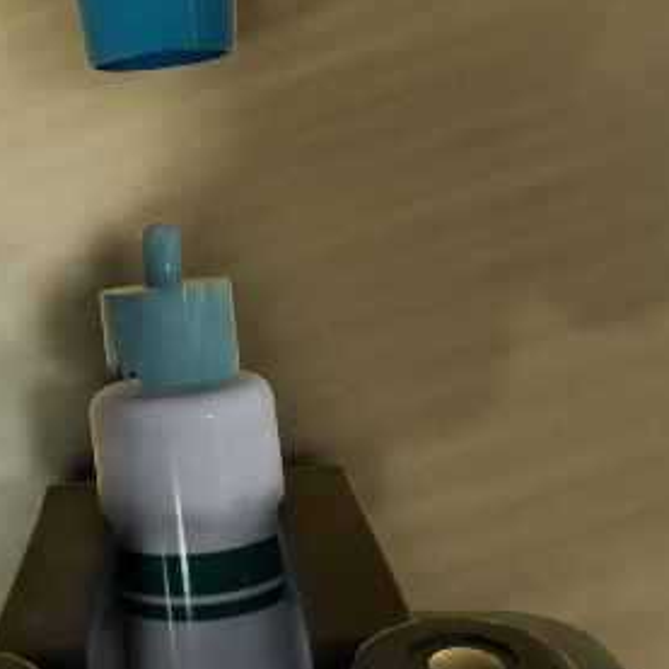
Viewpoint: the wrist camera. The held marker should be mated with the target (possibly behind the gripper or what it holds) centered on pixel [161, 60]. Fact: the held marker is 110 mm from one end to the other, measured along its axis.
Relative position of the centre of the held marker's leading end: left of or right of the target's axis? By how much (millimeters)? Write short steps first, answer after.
Leading end at (157, 222), target at (161, 60)
Gap along the axis ≈ 14.0 mm
Pushed straight in, it lands at (140, 65)
Its miss has a component of 21.7 px left
Scale that way ≈ 11.38 px/mm
Offset = 21.7 / 11.38 = 1.9 mm
Answer: Left, 1.9 mm
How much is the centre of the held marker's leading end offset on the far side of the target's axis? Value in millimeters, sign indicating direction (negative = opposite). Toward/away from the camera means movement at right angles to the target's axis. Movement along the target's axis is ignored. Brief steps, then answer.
Leading end at (157, 222), target at (161, 60)
Gap along the axis ≈ 14.0 mm
Pushed straight in, it lands at (140, 65)
Its miss has a component of 2.8 px farther from the camera
Scale that way ≈ 1.36 px/mm
Offset = 2.8 / 1.36 = 2.1 mm
Answer: +2.1
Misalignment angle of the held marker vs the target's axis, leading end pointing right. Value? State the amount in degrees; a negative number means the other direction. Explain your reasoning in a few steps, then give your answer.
Leading end at (157, 222)
30 mm back along its center line: (196, 554)
If it were straight, that would be at (192, 552)
The difference has a component of 3.9 px right
At about 11.17 px/mm, that's 3.9 / 11.17 = 0.3 mm
Its rear end leans asin(0.3 / 30) = 1° that way, so its leading end points left
Answer: -1
